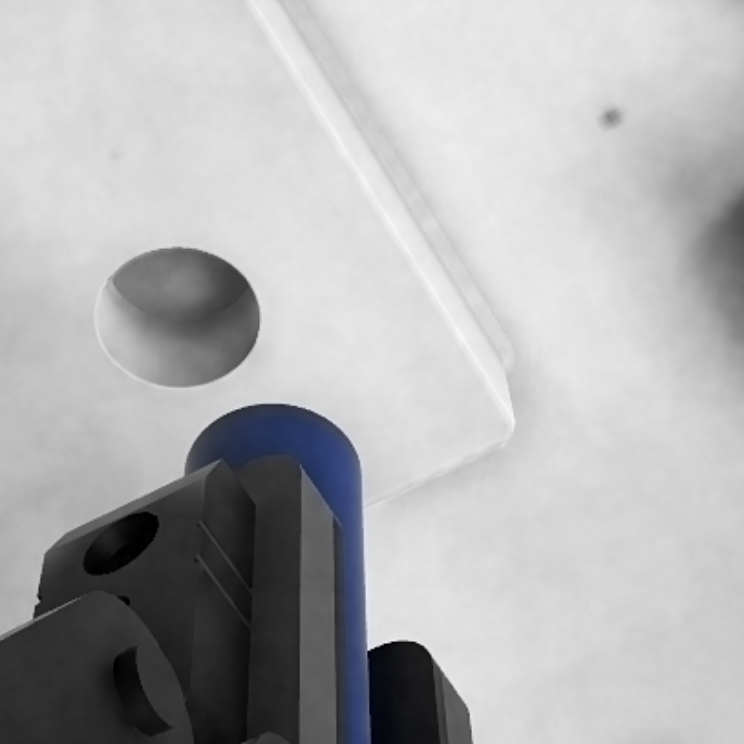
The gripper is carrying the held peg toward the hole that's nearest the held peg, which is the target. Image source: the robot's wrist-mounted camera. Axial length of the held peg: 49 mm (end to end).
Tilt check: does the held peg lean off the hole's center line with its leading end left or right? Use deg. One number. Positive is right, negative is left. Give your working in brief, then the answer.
Leading end at (273, 474)
10 mm back along its center line: (271, 540)
If it were straight, that would be at (274, 540)
The difference has a component of 3.4 px left
At about 11.46 px/mm, that's 3.4 / 11.46 = 0.3 mm
Its rear end leans asin(0.3 / 10) = 2° that way, so its leading end points right
Answer: 2
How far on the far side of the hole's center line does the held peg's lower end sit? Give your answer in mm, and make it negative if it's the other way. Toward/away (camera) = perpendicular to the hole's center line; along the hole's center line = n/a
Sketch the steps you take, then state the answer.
Leading end at (273, 474), hole at (177, 319)
Gap along the axis ≈ 30.1 mm
Pushed straight in, it lands at (269, 306)
Its miss has a component of 14.8 px to the near side
Scale that way ≈ 8.28 px/mm
Offset = 14.8 / 8.28 = 1.8 mm
Answer: -1.8
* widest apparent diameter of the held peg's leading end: 177 px
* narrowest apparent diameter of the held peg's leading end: 145 px
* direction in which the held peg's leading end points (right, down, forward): [-0.01, -0.52, 0.85]
